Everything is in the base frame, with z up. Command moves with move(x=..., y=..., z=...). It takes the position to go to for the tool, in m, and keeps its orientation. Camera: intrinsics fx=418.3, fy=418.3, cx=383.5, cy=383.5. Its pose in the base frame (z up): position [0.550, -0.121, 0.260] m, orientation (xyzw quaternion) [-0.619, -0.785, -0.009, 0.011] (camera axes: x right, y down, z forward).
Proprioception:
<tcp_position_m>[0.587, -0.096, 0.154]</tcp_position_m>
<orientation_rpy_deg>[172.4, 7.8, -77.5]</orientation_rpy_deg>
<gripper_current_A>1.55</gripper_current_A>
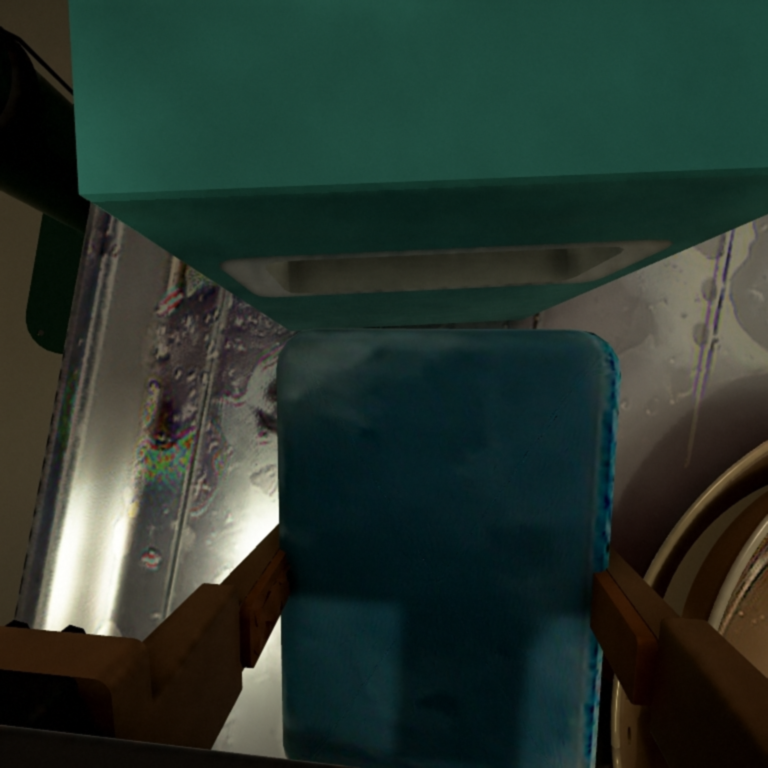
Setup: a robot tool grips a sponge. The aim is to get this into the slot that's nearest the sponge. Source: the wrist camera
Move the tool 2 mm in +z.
move(x=0.587, y=-0.096, z=0.156)
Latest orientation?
[172.4, 7.8, -77.5]
